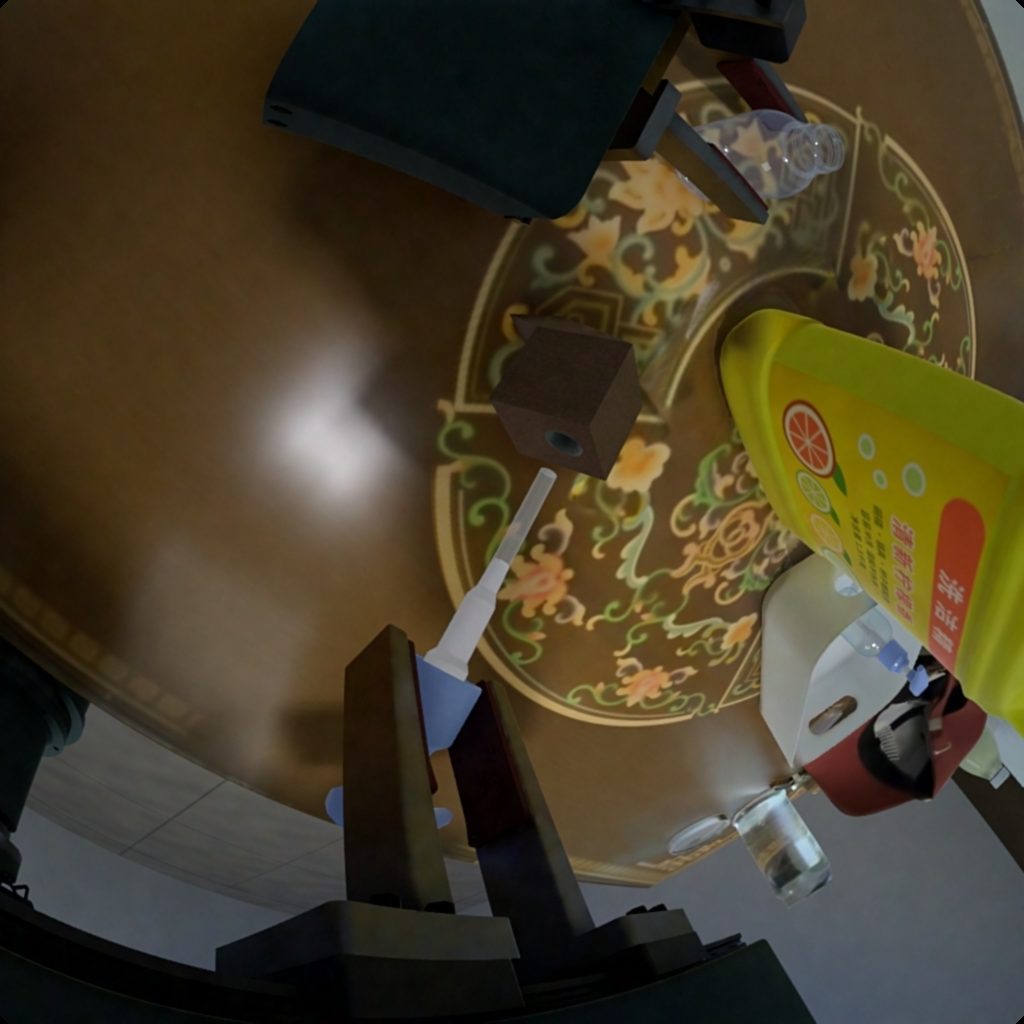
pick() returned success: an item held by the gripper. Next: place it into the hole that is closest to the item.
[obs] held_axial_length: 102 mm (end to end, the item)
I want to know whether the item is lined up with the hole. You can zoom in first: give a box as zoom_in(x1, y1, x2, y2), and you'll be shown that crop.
zoom_in(430, 340, 660, 570)
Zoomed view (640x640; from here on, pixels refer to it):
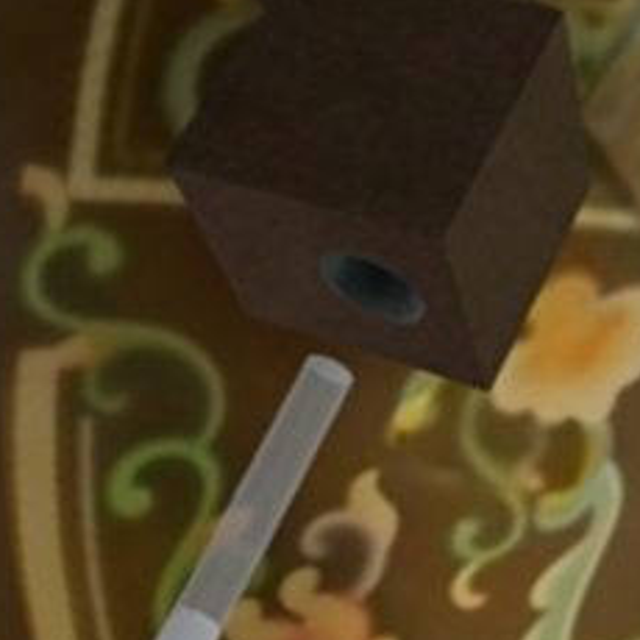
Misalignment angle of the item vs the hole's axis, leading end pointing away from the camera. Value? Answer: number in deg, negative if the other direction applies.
2
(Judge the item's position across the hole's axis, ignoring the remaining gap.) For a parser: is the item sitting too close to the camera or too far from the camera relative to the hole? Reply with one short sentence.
It is too close to the camera.
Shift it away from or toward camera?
Away
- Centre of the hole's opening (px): (371, 287)
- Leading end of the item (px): (329, 370)
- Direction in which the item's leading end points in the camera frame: [0.45, -0.84, 0.31]
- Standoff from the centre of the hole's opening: 14.1 mm
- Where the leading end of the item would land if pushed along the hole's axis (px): (394, 254)
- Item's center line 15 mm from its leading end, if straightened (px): (255, 503)
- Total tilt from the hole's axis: 3 degrees
